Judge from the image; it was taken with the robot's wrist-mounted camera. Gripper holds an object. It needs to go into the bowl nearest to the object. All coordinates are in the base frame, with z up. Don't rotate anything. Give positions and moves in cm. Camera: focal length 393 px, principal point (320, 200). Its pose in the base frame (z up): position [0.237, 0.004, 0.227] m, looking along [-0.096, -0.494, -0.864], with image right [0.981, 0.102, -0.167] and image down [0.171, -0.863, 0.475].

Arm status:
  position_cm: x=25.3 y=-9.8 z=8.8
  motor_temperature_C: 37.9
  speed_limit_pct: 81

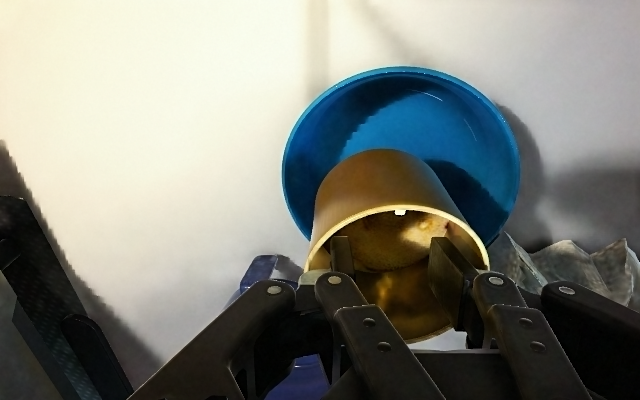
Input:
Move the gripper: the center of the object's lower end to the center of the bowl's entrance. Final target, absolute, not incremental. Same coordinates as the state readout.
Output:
x=25.9 y=-8.9 z=8.1
